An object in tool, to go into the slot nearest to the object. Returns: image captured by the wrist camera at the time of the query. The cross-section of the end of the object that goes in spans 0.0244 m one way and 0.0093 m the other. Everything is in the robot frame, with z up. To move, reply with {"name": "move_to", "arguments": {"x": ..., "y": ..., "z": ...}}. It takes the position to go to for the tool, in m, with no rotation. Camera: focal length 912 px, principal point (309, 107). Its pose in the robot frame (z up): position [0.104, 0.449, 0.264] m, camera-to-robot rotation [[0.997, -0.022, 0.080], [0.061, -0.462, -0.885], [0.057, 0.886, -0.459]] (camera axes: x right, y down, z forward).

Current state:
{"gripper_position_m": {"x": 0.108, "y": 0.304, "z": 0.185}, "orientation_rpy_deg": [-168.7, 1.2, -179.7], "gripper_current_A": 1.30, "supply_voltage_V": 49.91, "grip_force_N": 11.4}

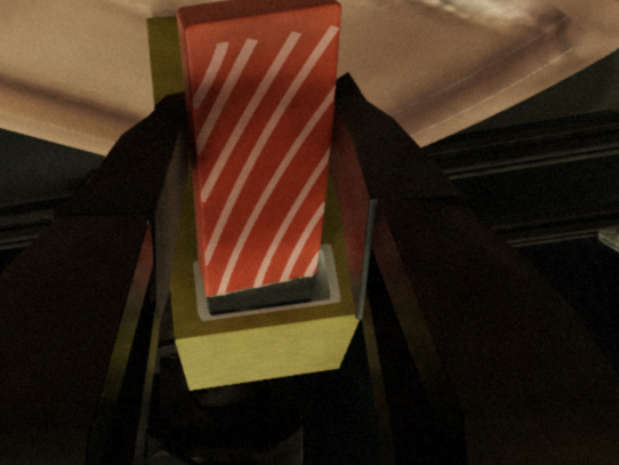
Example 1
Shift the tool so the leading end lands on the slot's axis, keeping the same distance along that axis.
{"name": "move_to", "arguments": {"x": 0.110, "y": 0.304, "z": 0.187}}
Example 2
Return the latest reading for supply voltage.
49.91 V
